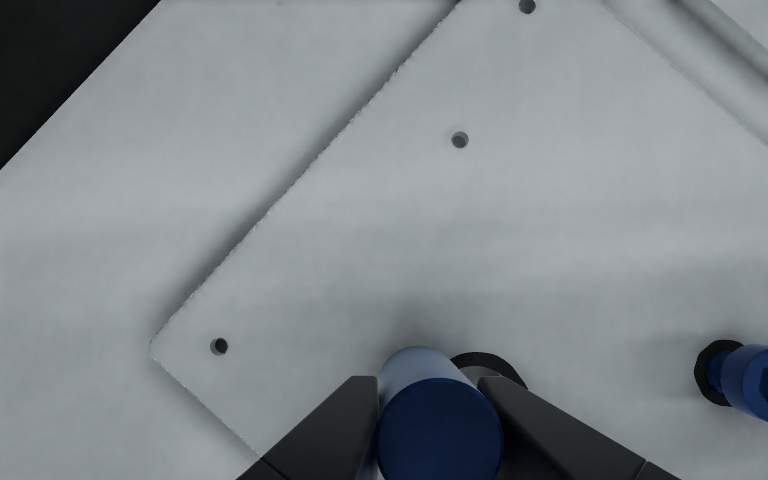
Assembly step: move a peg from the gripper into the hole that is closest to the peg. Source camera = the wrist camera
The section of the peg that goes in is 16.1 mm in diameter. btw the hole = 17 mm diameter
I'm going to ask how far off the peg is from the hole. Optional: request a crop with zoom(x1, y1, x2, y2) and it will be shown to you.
zoom(200, 130, 550, 480)
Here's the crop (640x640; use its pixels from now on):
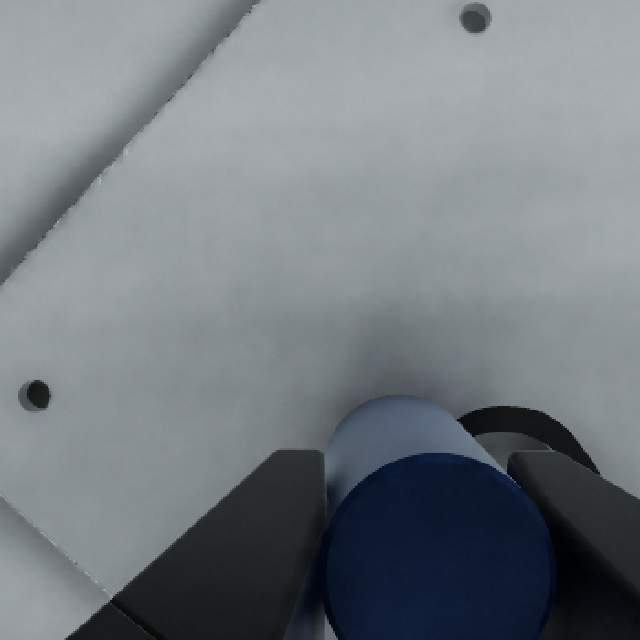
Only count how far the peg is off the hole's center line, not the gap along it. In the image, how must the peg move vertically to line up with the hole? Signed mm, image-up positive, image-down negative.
-5 mm
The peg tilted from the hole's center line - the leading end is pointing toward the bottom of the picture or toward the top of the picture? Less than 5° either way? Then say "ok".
ok
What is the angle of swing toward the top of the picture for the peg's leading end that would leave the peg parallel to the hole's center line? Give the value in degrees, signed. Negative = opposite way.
0
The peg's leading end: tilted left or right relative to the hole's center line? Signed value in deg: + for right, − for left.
1
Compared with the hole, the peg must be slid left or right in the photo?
Right
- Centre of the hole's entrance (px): (502, 514)
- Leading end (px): (399, 471)
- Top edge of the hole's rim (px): (502, 430)
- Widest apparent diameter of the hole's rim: 166 px
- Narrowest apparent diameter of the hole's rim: 162 px
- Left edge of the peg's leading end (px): (322, 471)
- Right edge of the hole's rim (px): (585, 513)
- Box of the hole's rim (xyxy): [421, 431, 584, 597]
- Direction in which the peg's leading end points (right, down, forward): [0.00, 0.07, 1.00]
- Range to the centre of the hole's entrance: 14.3 cm
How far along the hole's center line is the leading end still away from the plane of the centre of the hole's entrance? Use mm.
Unclear when looking along the axis: roughly 0 to 8 mm. A side view would settle it.
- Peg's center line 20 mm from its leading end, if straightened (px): (413, 502)
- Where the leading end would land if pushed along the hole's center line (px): (399, 470)
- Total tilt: 1°
